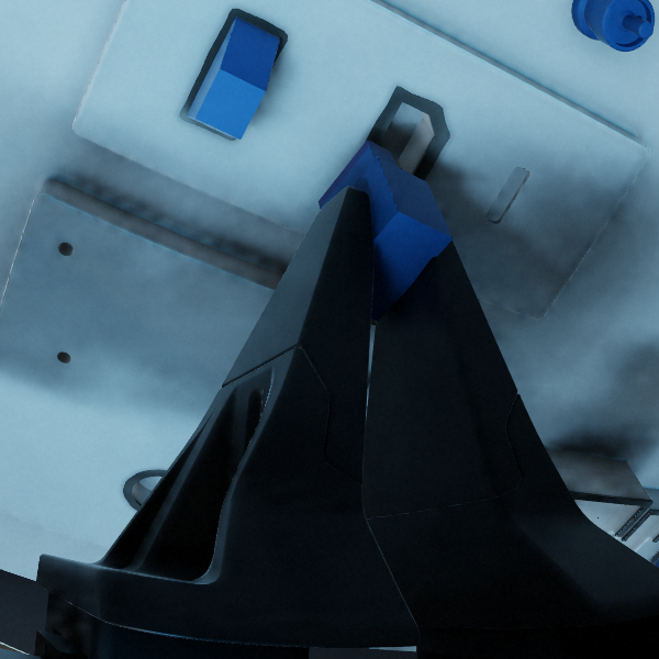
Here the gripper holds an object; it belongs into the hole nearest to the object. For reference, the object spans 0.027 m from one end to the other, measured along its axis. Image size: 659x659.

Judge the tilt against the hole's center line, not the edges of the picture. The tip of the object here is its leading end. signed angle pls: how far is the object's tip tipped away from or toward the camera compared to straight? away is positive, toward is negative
-9°
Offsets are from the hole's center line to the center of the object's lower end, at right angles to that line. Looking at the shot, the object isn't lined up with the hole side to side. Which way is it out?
Left
